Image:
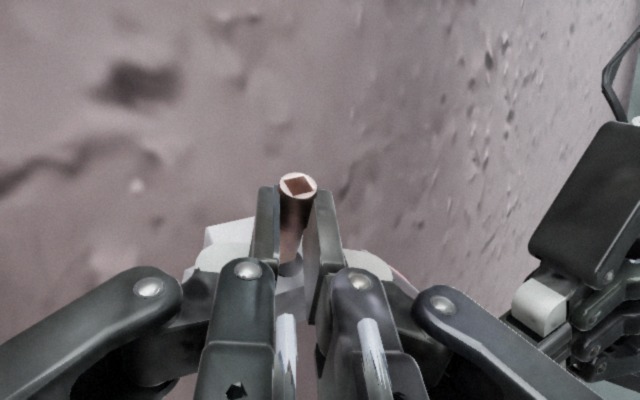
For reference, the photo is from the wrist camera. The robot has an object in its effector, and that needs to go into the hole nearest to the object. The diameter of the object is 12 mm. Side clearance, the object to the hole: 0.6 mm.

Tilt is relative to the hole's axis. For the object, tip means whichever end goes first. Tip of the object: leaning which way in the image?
Right
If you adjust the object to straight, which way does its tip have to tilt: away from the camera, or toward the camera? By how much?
Away from the camera, 3.5 degrees
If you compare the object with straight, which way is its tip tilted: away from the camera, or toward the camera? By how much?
Toward the camera, 3.5 degrees
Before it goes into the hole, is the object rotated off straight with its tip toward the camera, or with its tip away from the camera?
It's rotated with its tip toward the camera.
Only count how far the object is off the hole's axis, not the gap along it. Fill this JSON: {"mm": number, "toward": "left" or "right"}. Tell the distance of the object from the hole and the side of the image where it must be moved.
{"mm": 1.4, "toward": "right"}
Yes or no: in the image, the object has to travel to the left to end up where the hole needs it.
No
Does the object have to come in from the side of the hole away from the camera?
No
